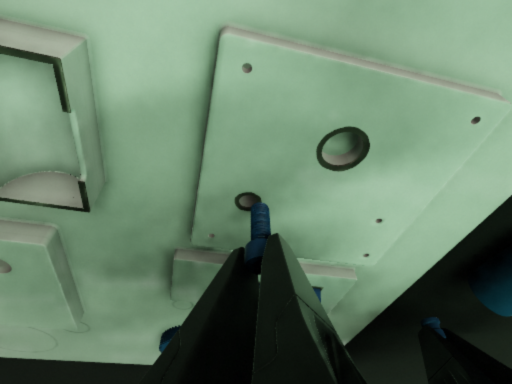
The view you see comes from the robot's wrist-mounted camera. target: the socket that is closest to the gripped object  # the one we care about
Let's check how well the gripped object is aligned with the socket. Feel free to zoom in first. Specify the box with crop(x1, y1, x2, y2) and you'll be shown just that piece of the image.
crop(190, 140, 340, 290)
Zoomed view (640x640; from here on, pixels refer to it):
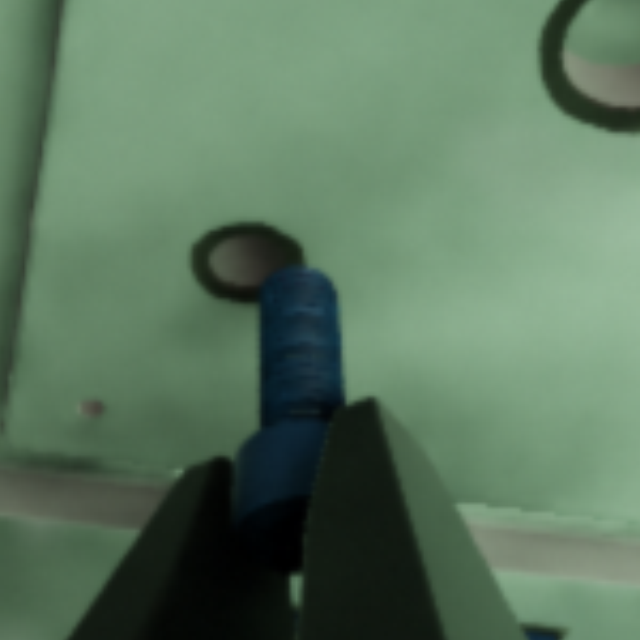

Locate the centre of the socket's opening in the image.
(247, 264)

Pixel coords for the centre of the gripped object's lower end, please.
(298, 294)

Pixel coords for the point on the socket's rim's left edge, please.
(207, 265)

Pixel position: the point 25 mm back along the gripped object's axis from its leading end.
(305, 509)

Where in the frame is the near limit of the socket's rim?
(246, 235)

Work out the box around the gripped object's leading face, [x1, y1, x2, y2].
[258, 266, 337, 320]

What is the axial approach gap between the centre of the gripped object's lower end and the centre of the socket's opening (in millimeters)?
13 mm

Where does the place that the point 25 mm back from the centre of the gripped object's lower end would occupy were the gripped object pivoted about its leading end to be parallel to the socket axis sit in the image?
(308, 506)

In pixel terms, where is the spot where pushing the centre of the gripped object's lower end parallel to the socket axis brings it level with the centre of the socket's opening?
(293, 202)

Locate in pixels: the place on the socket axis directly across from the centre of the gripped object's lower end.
(248, 355)

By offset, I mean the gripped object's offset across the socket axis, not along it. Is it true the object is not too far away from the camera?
Yes

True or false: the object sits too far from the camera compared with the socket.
False

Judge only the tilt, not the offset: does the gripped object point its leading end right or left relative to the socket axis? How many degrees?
0 degrees
